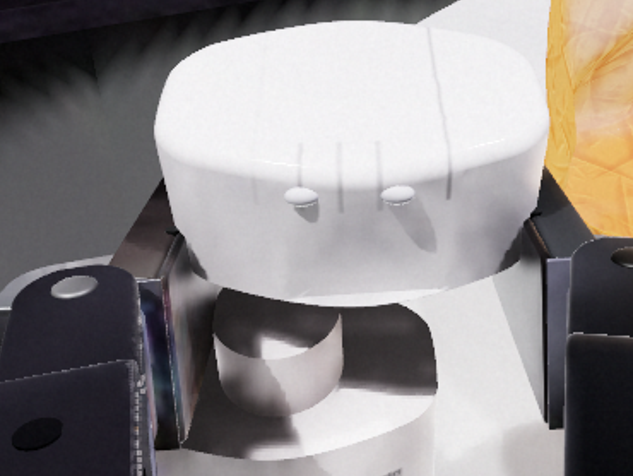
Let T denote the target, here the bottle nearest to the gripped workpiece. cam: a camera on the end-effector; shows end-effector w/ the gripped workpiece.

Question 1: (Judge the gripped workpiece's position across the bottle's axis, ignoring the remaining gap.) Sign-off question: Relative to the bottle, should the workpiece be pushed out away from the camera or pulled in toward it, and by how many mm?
In toward the camera, 1.1 mm
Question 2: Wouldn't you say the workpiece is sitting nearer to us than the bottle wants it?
No
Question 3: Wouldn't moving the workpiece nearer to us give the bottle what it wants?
Yes
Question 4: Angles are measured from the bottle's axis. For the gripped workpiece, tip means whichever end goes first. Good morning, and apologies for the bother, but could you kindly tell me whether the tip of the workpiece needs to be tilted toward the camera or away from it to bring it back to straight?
Toward
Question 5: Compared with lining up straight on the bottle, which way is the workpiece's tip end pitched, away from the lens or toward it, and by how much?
Away from the lens, 5°
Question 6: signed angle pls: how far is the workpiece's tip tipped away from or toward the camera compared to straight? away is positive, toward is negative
+5°
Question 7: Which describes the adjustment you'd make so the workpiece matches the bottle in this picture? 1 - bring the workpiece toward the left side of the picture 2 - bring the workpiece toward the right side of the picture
1
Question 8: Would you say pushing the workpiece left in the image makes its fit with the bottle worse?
No
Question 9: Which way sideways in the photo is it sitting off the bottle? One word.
right
